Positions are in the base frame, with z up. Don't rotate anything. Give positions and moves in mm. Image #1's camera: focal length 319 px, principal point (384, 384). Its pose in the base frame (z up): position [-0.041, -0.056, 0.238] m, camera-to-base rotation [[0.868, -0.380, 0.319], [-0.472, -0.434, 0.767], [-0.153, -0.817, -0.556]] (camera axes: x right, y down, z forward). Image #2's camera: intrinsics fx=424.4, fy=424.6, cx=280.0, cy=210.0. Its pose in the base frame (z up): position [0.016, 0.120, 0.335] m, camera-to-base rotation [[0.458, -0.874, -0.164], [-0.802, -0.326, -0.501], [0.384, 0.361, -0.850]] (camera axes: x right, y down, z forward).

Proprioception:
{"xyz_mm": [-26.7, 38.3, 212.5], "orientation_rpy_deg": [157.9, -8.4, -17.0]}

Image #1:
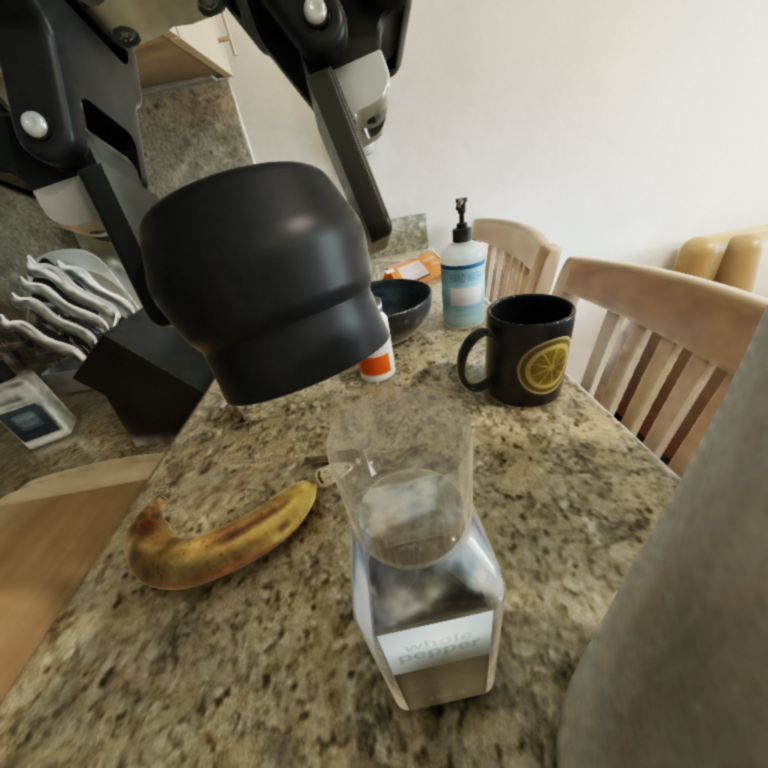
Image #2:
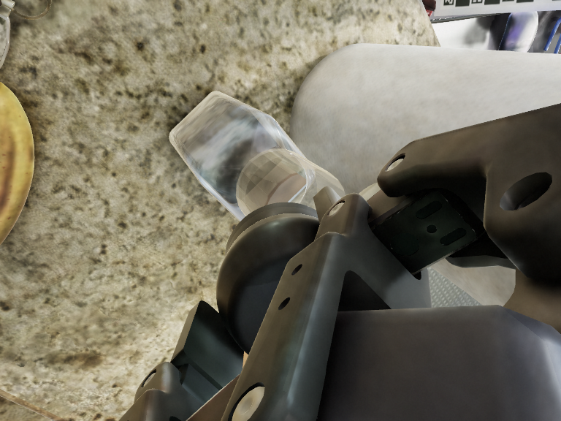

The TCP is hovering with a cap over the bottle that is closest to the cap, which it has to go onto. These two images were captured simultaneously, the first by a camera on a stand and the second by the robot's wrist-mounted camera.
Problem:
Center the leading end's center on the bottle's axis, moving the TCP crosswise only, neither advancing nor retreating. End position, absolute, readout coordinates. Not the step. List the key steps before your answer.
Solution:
Now at [-26.7, 38.3, 212.5]
Move by [15.9, -15.5, 0.0]
x: -26.7 + 15.9 = -10.8
y: 38.3 - 15.5 = 22.8
z: 212.5 + 0.0 = 212.5
Final answer: [-10.8, 22.8, 212.5]
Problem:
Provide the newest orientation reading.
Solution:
[157.9, -8.4, -17.0]
